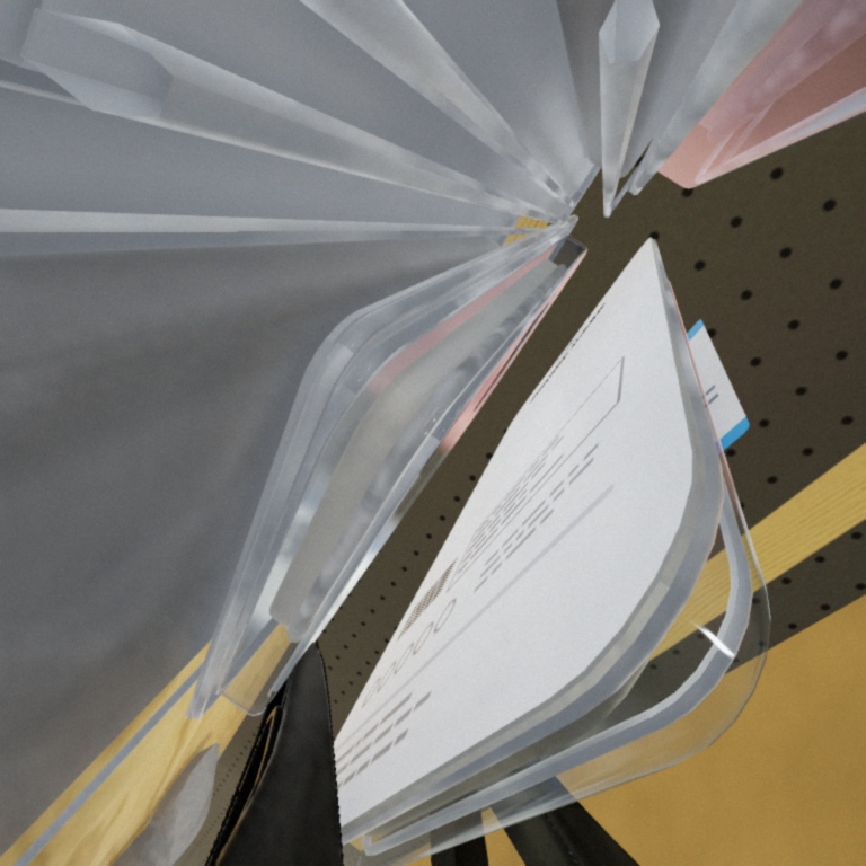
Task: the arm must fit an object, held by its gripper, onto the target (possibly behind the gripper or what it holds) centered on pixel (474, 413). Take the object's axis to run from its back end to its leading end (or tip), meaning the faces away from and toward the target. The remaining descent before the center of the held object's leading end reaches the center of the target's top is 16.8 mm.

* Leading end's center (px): (530, 431)
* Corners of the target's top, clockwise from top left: (591, 245), (481, 407), (249, 734), (437, 444)
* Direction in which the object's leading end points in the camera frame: [-0.82, -0.57, 0.07]
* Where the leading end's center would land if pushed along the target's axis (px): (483, 399)
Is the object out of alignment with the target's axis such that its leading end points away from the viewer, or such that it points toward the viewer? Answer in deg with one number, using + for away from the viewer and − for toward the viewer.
1
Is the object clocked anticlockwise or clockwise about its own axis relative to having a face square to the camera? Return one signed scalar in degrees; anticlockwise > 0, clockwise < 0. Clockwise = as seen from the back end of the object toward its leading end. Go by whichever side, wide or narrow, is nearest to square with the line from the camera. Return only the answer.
28
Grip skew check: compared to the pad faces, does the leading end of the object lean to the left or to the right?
Left
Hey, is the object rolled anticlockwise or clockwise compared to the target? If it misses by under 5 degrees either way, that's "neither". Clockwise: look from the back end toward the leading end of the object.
neither
